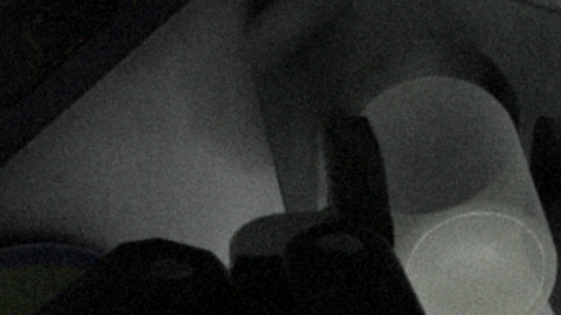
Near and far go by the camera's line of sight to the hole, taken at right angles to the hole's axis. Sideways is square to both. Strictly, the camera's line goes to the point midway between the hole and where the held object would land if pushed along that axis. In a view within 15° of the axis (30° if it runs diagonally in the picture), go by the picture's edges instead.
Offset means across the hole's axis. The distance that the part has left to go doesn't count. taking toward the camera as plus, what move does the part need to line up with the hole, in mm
+2 mm
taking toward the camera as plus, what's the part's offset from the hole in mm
-2 mm
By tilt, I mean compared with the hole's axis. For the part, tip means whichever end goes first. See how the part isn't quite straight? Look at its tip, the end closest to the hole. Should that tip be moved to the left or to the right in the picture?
Left
